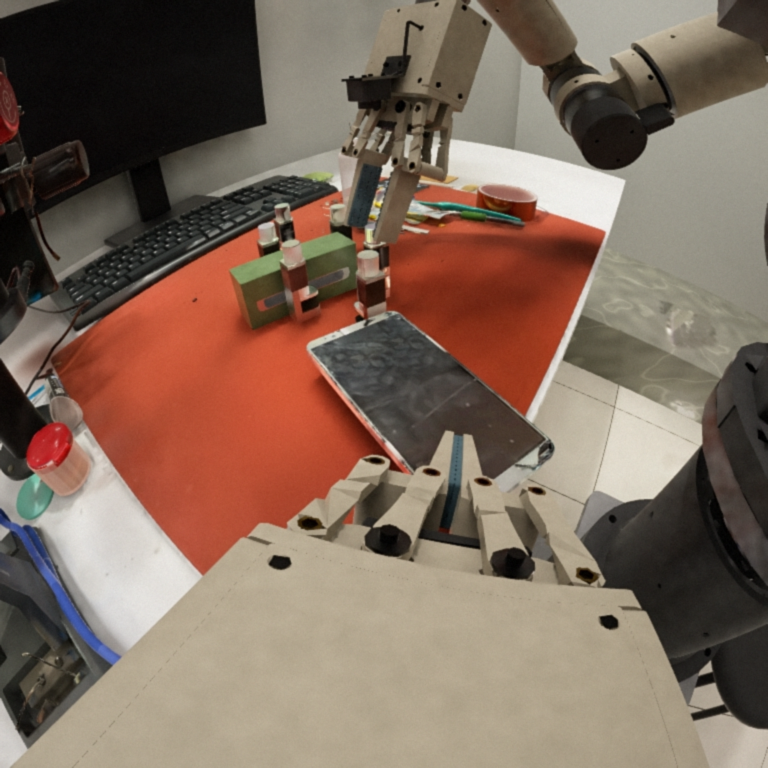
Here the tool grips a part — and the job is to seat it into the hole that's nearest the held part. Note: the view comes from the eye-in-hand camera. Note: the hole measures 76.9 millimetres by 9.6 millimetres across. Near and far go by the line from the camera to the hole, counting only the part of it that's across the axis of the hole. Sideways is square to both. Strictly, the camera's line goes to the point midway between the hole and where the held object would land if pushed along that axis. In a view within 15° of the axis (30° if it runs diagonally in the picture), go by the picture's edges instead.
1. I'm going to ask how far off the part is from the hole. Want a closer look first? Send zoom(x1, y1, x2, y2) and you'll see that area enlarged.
zoom(250, 210, 620, 580)
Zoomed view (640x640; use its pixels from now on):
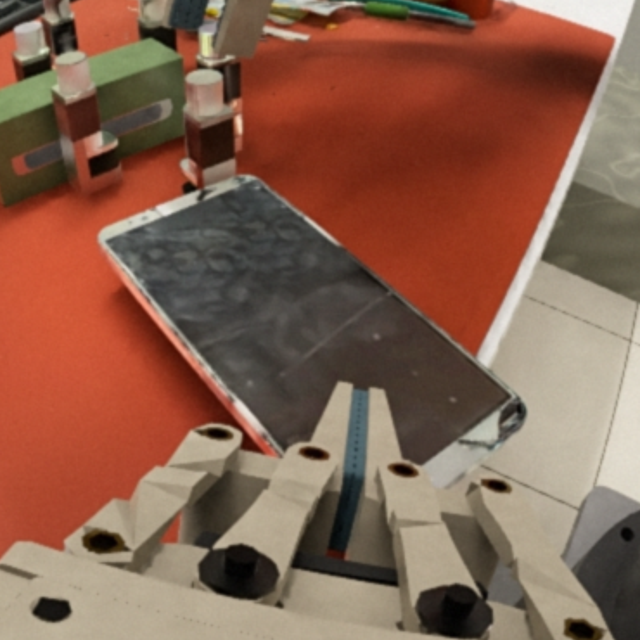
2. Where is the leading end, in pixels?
(174, 206)
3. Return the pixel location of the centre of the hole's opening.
(95, 135)
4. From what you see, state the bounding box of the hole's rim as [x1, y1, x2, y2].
[23, 102, 162, 171]
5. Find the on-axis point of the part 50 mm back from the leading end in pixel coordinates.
(243, 273)
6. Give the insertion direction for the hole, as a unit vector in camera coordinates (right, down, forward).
[-0.58, -0.57, 0.58]
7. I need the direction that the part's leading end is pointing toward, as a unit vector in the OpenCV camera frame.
[-0.56, -0.58, 0.59]
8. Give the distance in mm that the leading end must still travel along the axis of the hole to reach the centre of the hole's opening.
77.9 mm
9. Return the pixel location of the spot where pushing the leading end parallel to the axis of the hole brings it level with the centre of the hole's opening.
(92, 131)
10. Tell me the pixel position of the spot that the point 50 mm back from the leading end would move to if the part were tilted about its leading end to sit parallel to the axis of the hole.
(246, 272)
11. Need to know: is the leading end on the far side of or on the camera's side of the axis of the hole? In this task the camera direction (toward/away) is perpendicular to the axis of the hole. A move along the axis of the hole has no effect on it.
Camera's side
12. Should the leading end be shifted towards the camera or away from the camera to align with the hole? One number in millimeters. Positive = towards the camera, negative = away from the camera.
-3.1
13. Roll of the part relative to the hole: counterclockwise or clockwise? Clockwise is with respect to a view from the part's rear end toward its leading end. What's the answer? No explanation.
Clockwise
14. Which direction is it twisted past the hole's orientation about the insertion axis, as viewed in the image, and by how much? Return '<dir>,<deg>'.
clockwise,2
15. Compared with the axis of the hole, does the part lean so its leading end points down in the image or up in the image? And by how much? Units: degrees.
Up, 1°
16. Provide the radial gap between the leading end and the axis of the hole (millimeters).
3.1 mm
